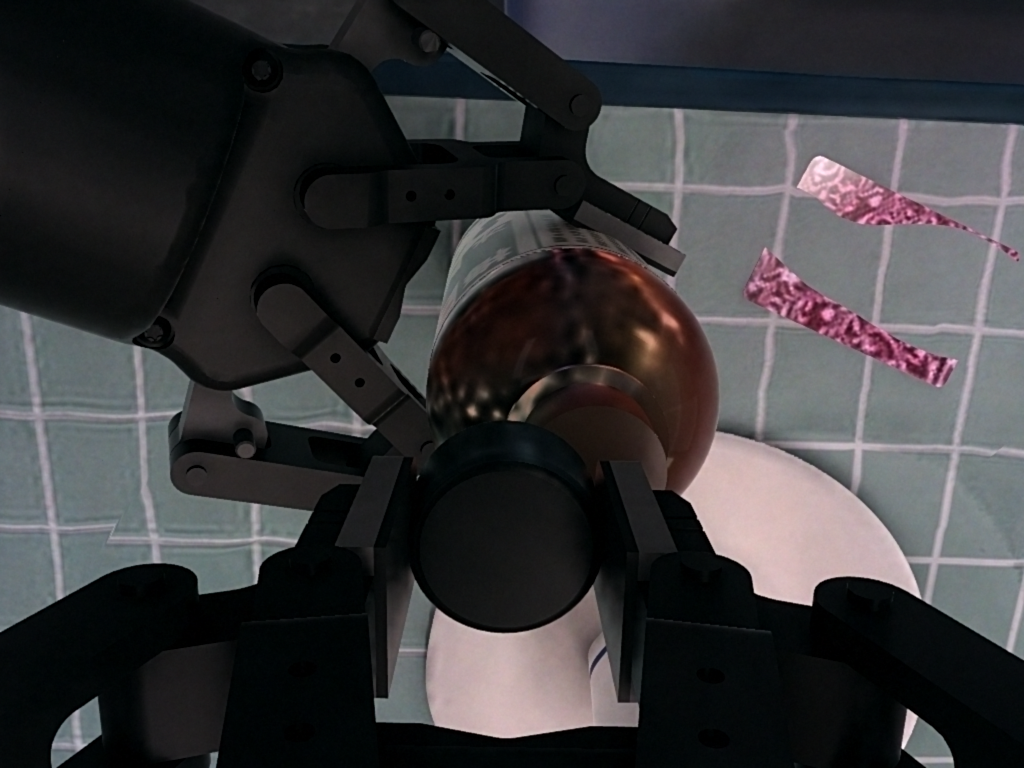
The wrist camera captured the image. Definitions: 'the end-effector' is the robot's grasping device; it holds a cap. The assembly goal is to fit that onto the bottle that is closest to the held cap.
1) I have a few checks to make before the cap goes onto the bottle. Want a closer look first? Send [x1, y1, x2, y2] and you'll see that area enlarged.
[160, 170, 720, 730]
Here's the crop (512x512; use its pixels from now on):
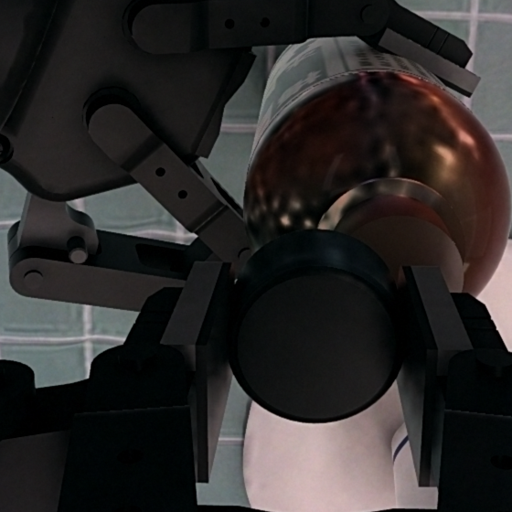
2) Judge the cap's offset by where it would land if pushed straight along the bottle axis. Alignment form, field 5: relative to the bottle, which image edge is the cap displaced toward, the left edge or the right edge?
Left edge
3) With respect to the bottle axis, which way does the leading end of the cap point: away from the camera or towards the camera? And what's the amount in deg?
towards, 1 degree
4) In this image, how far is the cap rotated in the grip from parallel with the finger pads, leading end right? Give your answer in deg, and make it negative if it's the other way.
-1
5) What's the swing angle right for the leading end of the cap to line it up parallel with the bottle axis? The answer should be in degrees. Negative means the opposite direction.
-1
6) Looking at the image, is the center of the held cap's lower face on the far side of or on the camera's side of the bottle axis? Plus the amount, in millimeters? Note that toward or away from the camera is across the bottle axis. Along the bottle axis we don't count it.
far side, 1 mm
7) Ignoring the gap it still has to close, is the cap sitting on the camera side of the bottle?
No
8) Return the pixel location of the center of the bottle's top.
(397, 279)
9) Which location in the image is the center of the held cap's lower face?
(315, 306)
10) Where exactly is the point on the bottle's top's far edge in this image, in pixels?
(406, 339)
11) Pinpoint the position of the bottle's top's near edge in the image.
(387, 216)
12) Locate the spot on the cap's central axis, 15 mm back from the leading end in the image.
(316, 344)
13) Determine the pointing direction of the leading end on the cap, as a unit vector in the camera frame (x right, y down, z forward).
[-0.01, -0.30, 0.96]
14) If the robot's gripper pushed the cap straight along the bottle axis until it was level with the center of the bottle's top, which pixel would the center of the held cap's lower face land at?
(314, 298)
